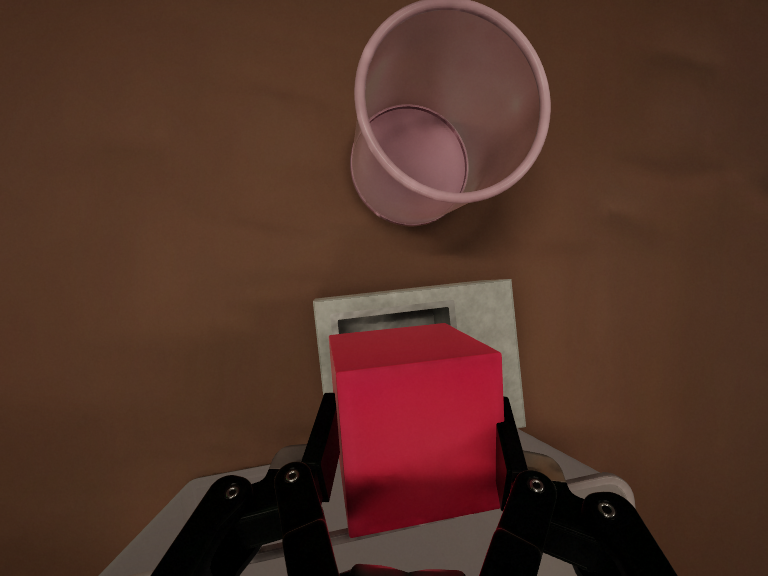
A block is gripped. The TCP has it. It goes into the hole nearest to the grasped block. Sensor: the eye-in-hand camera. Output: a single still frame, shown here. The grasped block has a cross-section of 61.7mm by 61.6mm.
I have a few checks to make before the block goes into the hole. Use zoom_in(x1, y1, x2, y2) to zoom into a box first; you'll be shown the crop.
zoom_in(220, 220, 480, 480)
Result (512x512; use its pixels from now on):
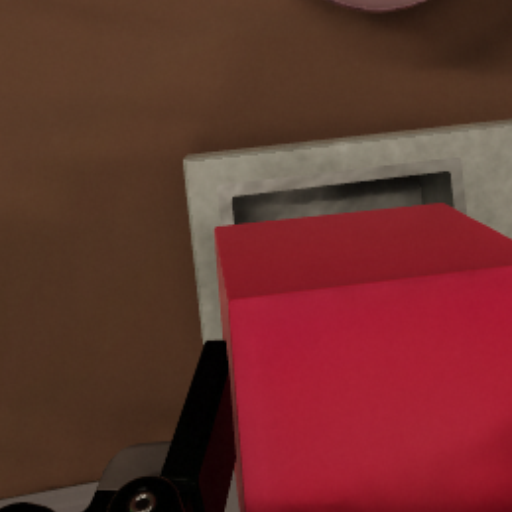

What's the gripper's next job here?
Swing the block's tail end 5° toward the top of the picture, pivoting on its leading end. Move the block 7.4 mm to the right and 5.0 mm toward the top of the picture. Then push it straight in.

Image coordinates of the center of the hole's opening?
(354, 294)

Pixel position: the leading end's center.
(339, 327)

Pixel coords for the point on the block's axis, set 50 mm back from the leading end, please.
(390, 412)

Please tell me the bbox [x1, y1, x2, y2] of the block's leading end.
[213, 201, 455, 456]

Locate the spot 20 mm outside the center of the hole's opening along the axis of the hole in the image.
(369, 310)

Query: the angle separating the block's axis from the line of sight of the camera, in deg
23°

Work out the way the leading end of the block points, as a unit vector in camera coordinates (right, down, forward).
[-0.18, -0.09, 0.98]

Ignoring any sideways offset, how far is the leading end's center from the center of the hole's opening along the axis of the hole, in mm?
17.2 mm

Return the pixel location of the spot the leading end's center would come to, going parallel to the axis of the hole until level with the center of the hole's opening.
(329, 312)

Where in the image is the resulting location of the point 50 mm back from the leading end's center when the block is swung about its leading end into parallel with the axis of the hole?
(382, 392)
